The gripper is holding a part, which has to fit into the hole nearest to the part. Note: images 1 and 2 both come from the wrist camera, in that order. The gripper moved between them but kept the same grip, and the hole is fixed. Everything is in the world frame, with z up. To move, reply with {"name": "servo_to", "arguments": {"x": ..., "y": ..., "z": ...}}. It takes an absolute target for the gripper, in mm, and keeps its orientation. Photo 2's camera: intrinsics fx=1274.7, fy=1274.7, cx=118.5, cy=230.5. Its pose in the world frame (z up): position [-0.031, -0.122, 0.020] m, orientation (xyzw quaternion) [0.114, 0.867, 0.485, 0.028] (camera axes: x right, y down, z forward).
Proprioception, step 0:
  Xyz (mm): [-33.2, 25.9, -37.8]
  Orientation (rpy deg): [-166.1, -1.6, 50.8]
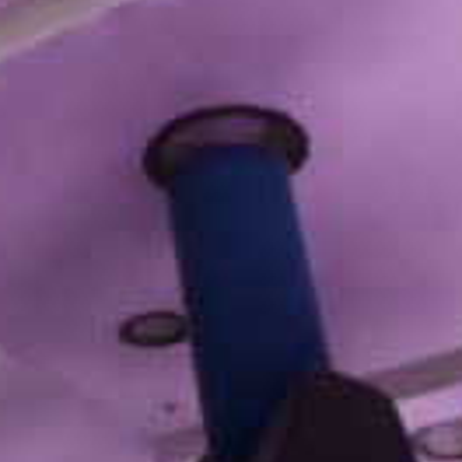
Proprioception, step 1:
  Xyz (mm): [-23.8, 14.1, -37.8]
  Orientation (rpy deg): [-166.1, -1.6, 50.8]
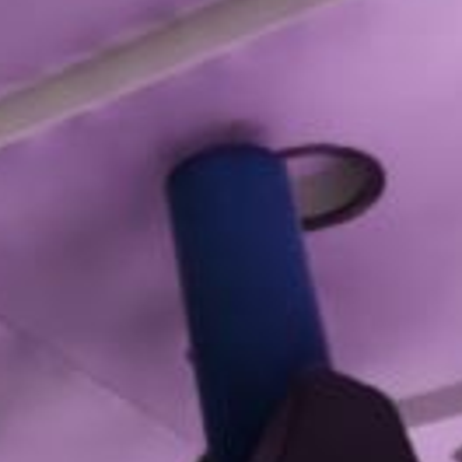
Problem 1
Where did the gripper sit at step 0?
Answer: [-33.2, 25.9, -37.8]
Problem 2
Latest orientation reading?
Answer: [-166.1, -1.6, 50.8]
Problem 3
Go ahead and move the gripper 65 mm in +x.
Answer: {"name": "servo_to", "arguments": {"x": 41.2, "y": 14.1, "z": -37.8}}
